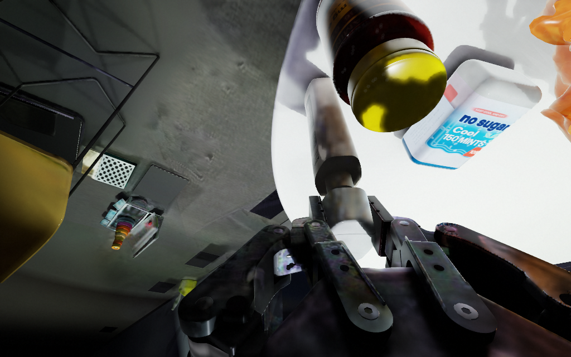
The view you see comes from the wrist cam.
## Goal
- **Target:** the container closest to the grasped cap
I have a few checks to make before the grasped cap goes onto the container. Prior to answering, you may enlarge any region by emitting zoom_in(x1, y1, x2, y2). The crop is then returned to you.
zoom_in(290, 170, 390, 270)
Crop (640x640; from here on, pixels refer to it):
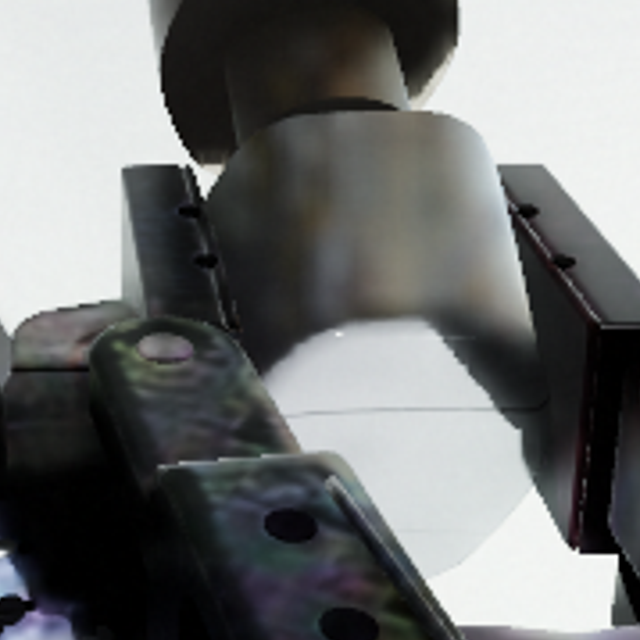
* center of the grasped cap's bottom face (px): (339, 265)
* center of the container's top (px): (331, 151)
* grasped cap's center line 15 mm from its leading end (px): (365, 396)
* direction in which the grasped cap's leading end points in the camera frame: [0.00, -0.71, 0.70]
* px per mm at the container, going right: 10.0
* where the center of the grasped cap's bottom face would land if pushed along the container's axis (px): (318, 165)
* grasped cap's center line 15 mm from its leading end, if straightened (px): (369, 403)
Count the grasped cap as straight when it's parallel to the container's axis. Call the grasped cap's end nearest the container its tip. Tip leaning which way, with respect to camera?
Away from the camera.
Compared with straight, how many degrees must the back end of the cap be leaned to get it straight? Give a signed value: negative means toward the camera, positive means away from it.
+5°
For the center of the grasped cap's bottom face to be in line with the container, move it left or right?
right
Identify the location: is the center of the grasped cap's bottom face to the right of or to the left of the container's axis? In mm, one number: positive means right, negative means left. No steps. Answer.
-1.6
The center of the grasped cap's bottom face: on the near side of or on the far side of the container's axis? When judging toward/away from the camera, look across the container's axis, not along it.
far side
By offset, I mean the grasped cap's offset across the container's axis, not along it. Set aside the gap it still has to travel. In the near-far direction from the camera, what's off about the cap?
It's too far from the camera.
